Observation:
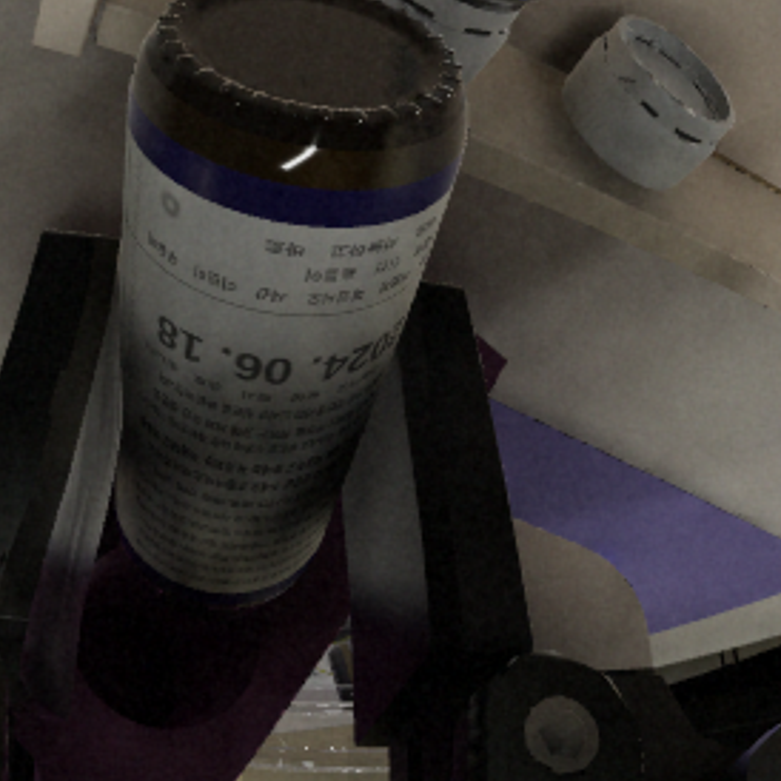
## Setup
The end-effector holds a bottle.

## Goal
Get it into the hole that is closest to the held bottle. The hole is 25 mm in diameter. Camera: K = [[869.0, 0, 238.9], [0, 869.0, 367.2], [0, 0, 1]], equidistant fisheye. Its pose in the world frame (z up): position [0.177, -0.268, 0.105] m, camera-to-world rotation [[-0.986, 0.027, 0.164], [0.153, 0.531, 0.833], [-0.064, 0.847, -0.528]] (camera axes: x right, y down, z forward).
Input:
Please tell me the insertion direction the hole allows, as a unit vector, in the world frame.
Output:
[0.48, 0.88, 0.00]

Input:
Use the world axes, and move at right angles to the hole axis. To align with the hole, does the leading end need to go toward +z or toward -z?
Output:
+z

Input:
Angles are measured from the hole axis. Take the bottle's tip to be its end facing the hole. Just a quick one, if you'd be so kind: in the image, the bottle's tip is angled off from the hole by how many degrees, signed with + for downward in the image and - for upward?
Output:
+10.6°

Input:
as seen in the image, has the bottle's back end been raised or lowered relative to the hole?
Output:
it's been raised.

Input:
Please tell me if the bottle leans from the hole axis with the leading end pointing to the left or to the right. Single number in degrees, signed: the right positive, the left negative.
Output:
12.7

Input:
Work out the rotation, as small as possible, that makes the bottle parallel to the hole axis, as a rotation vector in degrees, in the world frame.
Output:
[-9, 5, -13]

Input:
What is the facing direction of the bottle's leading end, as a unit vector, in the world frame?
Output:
[0.26, 0.95, 0.17]

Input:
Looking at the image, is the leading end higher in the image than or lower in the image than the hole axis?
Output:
higher

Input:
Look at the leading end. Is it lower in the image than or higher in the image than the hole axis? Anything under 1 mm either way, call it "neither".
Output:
higher
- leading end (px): (211, 555)
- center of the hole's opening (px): (167, 631)
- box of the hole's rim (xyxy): [69, 537, 260, 728]
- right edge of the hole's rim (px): (260, 639)
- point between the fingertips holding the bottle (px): (249, 331)
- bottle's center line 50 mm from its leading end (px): (269, 256)
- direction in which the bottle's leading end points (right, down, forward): [-0.12, 0.66, 0.75]
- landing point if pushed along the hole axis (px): (200, 565)
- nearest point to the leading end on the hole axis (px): (177, 623)
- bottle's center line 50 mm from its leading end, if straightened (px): (411, 364)
